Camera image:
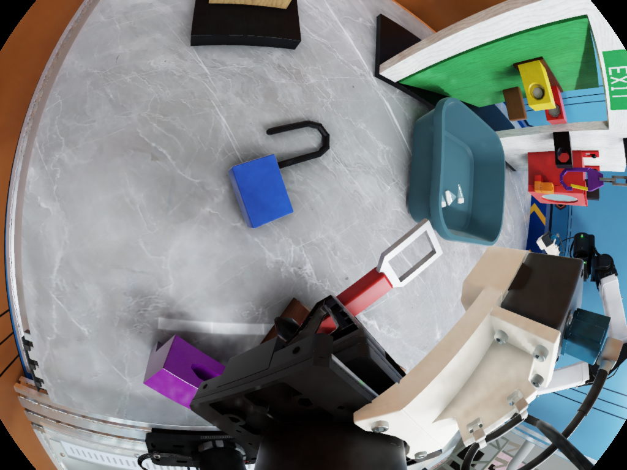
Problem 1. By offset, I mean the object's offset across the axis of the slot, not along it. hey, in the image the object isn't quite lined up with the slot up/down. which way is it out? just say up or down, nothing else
down

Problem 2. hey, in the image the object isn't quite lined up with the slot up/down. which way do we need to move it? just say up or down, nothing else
up

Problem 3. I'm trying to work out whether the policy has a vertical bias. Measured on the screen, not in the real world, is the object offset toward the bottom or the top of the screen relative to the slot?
Bottom

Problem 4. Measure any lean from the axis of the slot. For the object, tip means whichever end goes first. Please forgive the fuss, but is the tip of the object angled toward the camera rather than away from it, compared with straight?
Yes
